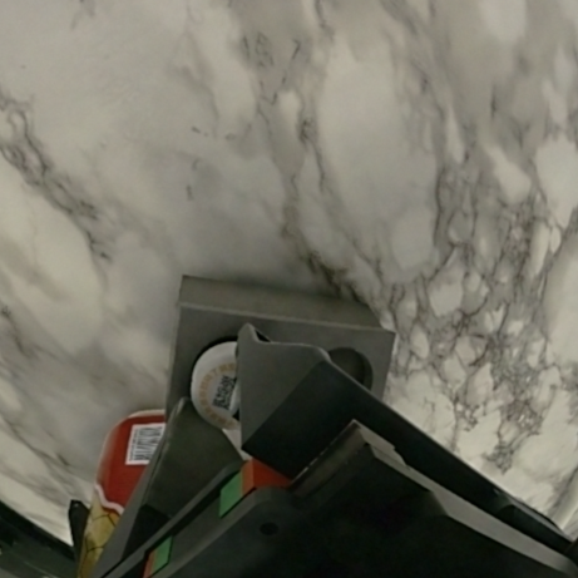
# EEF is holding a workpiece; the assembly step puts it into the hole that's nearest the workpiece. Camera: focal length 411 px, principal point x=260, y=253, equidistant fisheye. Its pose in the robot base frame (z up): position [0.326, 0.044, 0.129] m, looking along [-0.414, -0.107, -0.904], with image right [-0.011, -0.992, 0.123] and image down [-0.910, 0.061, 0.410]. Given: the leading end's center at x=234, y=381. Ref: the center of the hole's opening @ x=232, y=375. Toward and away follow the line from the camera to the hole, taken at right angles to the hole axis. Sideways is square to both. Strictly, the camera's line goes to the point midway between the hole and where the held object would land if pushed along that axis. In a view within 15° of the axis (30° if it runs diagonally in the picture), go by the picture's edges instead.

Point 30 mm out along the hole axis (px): x=248, y=403
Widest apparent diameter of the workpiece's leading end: 83 px
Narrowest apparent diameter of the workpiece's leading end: 75 px
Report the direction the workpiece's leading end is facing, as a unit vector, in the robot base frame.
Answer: [-0.32, -0.07, -0.94]
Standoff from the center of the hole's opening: 6.1 mm
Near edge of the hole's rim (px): x=213, y=340
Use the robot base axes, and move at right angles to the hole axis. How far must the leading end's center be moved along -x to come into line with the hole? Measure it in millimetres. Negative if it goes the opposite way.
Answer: -0.4
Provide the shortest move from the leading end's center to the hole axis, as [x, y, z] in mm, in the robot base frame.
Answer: [0.4, -0.3, -0.2]
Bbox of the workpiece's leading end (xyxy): [193, 341, 276, 417]
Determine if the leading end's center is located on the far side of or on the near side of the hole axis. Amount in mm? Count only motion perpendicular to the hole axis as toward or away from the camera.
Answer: Far side, 0.3 mm
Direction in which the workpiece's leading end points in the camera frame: [-0.05, -0.10, 0.99]
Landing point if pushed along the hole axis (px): x=231, y=376
